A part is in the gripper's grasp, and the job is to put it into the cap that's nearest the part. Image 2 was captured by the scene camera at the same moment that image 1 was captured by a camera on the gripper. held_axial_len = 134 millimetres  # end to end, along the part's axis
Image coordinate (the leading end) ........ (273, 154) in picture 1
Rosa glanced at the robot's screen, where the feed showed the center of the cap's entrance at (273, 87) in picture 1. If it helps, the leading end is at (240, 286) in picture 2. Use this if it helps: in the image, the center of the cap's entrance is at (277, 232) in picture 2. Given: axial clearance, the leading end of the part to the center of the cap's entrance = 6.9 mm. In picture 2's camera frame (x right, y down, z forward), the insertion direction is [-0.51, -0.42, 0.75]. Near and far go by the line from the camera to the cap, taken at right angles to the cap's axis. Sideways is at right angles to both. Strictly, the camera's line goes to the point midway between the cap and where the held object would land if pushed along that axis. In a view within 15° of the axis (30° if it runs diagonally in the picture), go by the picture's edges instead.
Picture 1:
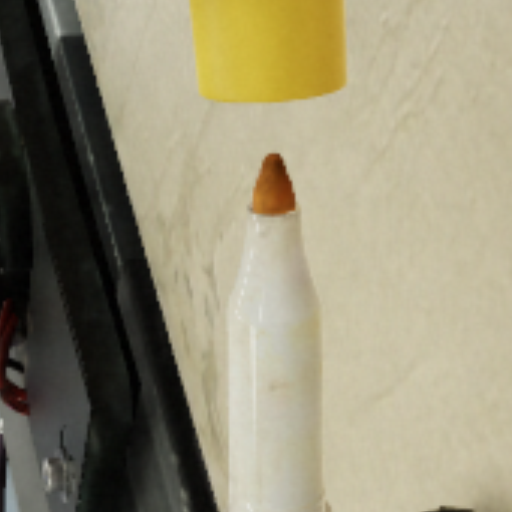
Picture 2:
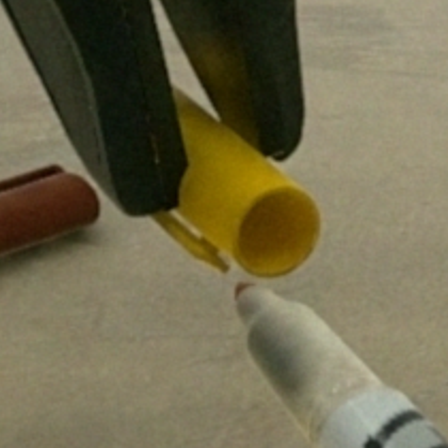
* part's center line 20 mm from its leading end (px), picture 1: (276, 377)
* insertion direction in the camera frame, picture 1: [-0.07, -0.88, -0.47]
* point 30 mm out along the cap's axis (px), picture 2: (416, 351)
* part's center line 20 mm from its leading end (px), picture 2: (309, 369)
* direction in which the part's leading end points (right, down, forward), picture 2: [-0.42, -0.41, 0.81]
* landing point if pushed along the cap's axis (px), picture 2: (212, 261)
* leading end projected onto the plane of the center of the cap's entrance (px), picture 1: (267, 68)
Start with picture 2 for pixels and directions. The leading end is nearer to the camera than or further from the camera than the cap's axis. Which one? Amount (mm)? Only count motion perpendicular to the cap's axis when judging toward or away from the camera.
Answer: 3.8 mm nearer
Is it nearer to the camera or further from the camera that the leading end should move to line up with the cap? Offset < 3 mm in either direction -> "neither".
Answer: further
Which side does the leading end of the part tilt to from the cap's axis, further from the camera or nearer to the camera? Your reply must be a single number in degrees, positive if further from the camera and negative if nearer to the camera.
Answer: 6
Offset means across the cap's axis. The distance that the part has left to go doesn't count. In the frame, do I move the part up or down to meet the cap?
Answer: up
